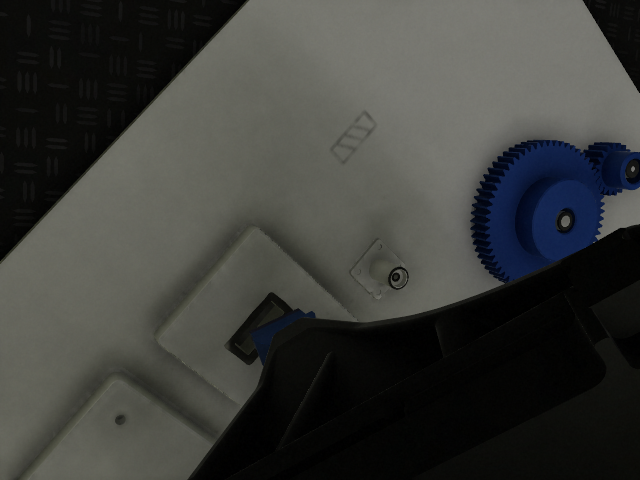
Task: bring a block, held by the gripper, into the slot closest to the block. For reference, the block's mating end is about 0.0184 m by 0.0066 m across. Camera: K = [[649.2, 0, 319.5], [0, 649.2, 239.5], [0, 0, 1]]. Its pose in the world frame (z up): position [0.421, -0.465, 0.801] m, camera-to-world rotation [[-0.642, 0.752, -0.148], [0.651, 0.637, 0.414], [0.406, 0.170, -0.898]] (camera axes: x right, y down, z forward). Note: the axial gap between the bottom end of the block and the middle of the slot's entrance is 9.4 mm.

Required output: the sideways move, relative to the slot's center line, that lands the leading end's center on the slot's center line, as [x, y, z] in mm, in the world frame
[3.7, 0.0, 0.0]
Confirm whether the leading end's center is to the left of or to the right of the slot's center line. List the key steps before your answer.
Leading end at (276, 328), slot at (260, 328)
Gap along the axis ≈ 9.4 mm
Pushed straight in, it lands at (267, 320)
Its miss has a component of 7.3 px right
Scale that way ≈ 2.79 px/mm
Offset = 7.3 / 2.79 = 2.6 mm
Answer: Right
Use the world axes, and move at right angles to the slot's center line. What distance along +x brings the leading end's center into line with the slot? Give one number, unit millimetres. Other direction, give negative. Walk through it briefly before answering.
Move right ≈ -2.6 mm, along [-0.70, 0.71, 0.00]
Move toward the bottom of the picture ≈ 2.7 mm, along [0.71, 0.70, 0.00]
x: -2.6 × -0.7 + 2.7 × 0.71 = 3.7 mm
Answer: +3.7
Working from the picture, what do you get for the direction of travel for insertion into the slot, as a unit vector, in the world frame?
[0.00, 0.00, -1.00]
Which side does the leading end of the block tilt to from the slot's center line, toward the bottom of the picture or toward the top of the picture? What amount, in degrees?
Up, 1°
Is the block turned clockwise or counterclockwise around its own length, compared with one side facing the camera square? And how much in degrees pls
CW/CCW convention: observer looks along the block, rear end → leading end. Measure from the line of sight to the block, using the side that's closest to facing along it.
Clockwise, 25°
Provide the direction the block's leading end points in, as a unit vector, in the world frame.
[-0.02, -0.02, -1.00]
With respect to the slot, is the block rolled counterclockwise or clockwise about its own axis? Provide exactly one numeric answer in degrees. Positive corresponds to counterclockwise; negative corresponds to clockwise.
-27
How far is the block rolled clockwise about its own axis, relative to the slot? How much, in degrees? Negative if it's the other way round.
+27
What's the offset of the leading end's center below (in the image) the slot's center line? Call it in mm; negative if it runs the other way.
-2.7
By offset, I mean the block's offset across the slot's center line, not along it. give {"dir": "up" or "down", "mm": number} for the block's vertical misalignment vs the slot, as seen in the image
{"dir": "up", "mm": 2.7}
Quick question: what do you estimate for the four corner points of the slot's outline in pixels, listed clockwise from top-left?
(271, 300), (286, 313), (249, 356), (233, 344)
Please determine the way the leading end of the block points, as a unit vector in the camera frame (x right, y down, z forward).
[-0.40, -0.19, 0.89]
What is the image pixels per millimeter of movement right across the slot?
2.8
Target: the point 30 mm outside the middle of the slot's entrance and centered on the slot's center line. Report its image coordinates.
(292, 357)
